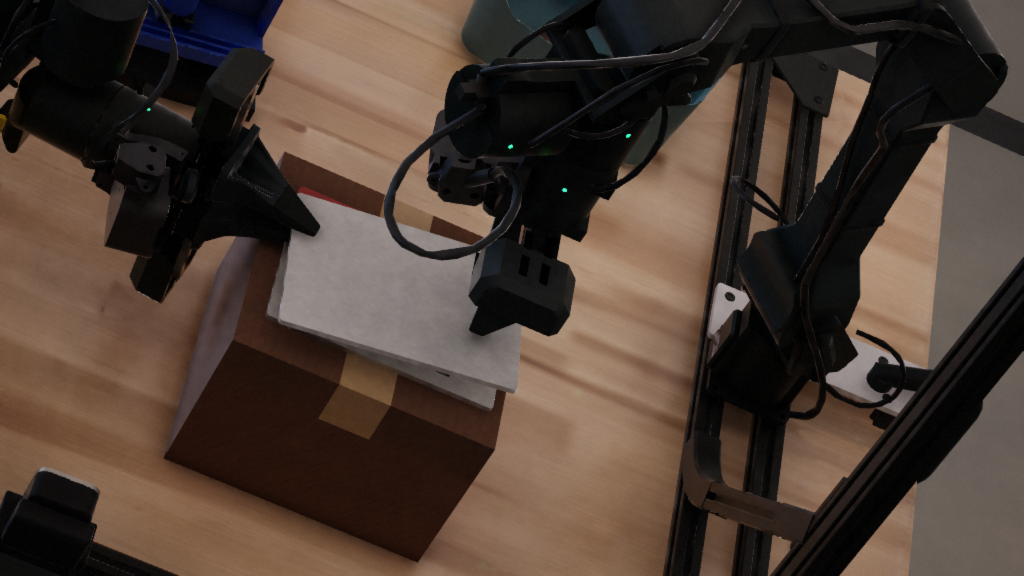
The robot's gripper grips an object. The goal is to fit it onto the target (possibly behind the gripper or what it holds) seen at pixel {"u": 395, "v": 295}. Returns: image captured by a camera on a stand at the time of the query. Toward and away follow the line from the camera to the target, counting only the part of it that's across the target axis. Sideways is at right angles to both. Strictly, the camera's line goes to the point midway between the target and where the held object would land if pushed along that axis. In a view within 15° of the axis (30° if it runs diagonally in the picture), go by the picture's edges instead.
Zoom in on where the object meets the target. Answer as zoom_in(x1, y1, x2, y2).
zoom_in(180, 100, 580, 500)
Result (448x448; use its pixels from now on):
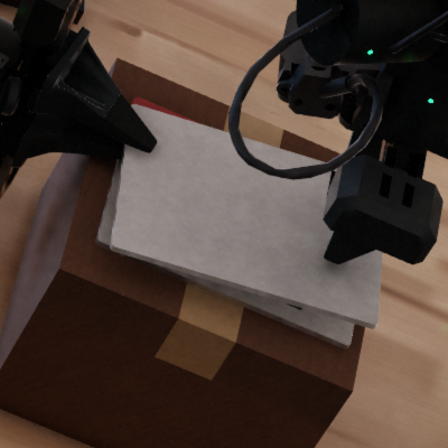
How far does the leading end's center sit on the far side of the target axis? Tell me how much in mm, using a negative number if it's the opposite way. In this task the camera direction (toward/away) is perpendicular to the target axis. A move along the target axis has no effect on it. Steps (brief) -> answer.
Leading end at (250, 217), target at (241, 219)
Gap along the axis ≈ 20.8 mm
Pushed straight on, it lands at (236, 239)
Its miss has a component of 19.8 px closer to the camera
Scale that way ≈ 1.16 px/mm
Offset = 19.8 / 1.16 = 17.1 mm
So: -17.1
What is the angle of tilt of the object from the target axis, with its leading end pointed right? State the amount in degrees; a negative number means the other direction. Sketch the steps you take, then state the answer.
Leading end at (250, 217)
10 mm back along its center line: (256, 205)
If it were straight, that would be at (257, 206)
The difference has a component of 1.6 px left
At about 1.73 px/mm, that's 1.6 / 1.73 = 0.9 mm
Its back end leans asin(0.9 / 10) = 5° that way, so its leading end points right
So: 5
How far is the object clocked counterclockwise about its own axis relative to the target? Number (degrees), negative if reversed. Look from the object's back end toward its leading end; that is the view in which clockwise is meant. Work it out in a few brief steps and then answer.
Across its leading end, its midline runs from (119, 177) to (380, 256)
Matched to the target, that would run from (120, 171) to (379, 263)
So it's rolled about 4° counterclockwise
So: 4
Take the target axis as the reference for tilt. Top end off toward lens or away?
away
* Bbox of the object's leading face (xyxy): [109, 107, 385, 330]
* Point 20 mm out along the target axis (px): (255, 197)
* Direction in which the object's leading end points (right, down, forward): [-0.34, 0.69, 0.63]
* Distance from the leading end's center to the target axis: 17.6 mm
